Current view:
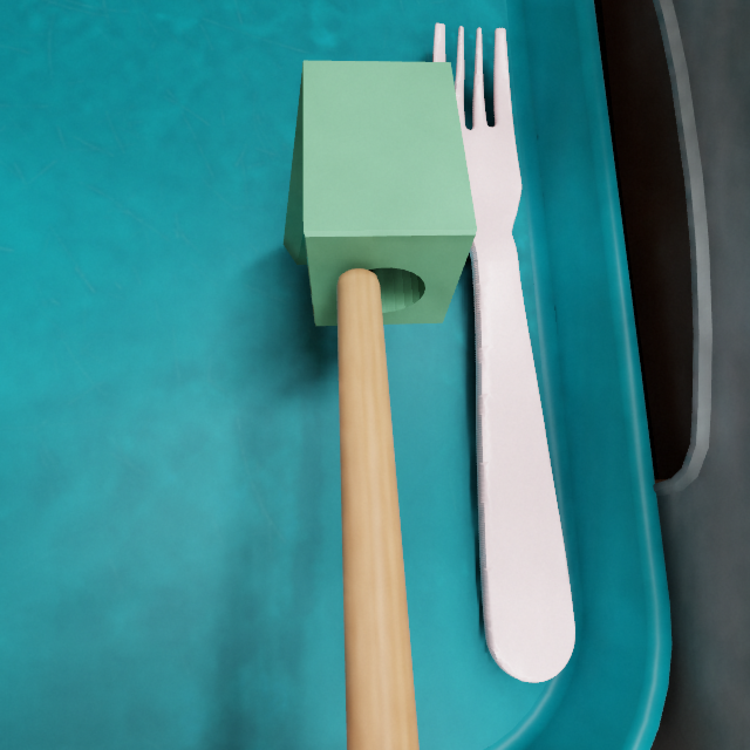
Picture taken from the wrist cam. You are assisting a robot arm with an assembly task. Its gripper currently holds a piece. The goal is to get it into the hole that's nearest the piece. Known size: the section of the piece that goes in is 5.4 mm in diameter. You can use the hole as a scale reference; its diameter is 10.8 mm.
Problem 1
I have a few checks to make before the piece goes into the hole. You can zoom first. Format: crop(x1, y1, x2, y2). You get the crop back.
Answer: crop(160, 80, 530, 450)
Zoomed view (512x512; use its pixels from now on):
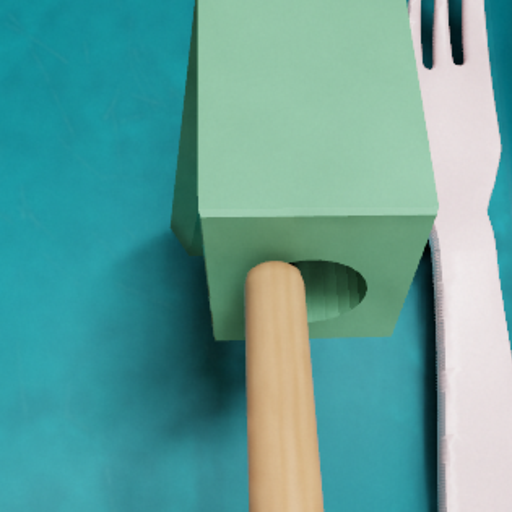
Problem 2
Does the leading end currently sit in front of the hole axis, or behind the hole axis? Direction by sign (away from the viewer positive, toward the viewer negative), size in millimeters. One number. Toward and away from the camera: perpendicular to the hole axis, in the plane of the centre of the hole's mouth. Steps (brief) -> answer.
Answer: Leading end at (273, 272), hole at (308, 293)
Gap along the axis ≈ 1.2 mm
Pushed straight in, it lands at (272, 260)
Its miss has a component of 35.0 px toward the viewer
Scale that way ≈ 6.14 px/mm
Offset = 35.0 / 6.14 = 5.7 mm
=> -5.7
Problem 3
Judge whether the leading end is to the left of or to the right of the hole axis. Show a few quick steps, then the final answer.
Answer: Leading end at (273, 272), hole at (308, 293)
Gap along the axis ≈ 1.2 mm
Pushed straight in, it lands at (272, 260)
Its miss has a component of 33.7 px to the left
Scale that way ≈ 11.24 px/mm
Offset = 33.7 / 11.24 = 3.0 mm
=> Left
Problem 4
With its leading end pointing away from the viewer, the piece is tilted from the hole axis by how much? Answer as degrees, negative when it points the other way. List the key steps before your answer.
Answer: Leading end at (273, 272)
10 mm back along its center line: (279, 380)
If it were straight, that would be at (278, 379)
The difference has a component of 1.2 px away from the viewer
At about 5.2 px/mm, that's 1.2 / 5.2 = 0.2 mm
Its tail end leans asin(0.2 / 10) = 1° that way, so its leading end points toward the viewer
=> -1
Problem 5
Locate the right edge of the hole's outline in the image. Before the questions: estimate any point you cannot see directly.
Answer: (367, 289)
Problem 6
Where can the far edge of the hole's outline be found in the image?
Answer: (309, 322)
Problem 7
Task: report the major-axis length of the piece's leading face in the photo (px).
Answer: 60 px
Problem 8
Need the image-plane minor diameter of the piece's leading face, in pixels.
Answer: 32 px
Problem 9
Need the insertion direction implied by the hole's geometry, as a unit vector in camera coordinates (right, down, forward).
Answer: [-0.05, -0.93, 0.37]
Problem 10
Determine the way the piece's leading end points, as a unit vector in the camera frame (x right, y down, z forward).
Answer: [-0.06, -0.93, 0.35]
